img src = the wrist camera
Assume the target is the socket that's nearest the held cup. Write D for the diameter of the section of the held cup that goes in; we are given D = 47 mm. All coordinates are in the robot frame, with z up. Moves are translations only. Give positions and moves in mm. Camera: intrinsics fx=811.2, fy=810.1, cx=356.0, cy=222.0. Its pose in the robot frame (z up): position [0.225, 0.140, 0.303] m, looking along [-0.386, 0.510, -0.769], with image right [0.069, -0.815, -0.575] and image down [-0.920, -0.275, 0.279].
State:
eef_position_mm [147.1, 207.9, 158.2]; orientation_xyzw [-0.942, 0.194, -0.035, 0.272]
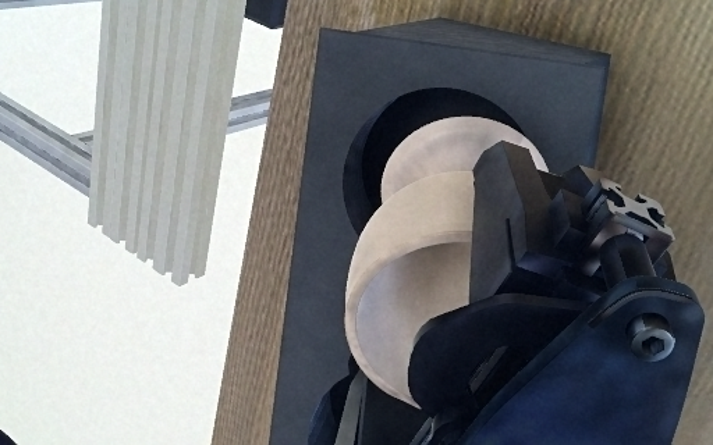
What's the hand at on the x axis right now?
147.1 mm
